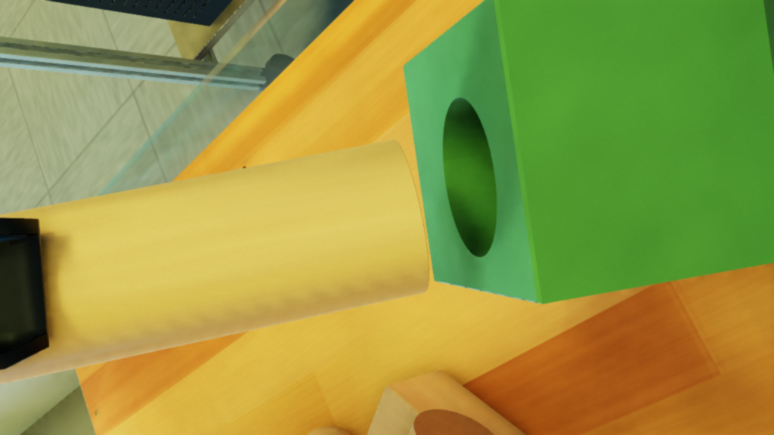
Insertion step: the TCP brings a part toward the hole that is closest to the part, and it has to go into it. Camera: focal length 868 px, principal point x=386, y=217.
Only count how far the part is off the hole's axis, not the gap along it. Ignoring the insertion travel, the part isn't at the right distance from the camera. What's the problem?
It's too far from the camera.

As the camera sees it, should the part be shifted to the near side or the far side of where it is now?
the near side

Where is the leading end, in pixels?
x=408, y=216

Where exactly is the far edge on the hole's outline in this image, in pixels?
x=445, y=182

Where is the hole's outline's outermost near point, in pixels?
x=494, y=172

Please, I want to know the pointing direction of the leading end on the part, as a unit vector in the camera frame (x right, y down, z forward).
[0.97, -0.20, 0.13]

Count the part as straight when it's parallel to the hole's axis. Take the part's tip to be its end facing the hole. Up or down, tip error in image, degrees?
Up 3°

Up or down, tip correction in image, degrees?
Down 3°

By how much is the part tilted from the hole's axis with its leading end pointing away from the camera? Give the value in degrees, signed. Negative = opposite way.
-4

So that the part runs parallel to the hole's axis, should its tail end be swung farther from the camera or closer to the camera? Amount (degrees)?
4° closer

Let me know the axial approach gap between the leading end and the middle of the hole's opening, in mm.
11.9

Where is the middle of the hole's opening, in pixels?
x=467, y=177

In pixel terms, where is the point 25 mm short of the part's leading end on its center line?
x=277, y=242

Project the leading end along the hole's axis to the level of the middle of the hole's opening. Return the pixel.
x=468, y=207

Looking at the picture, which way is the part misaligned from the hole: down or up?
Down

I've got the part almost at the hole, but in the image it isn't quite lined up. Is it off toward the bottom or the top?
bottom

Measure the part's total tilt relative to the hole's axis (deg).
5
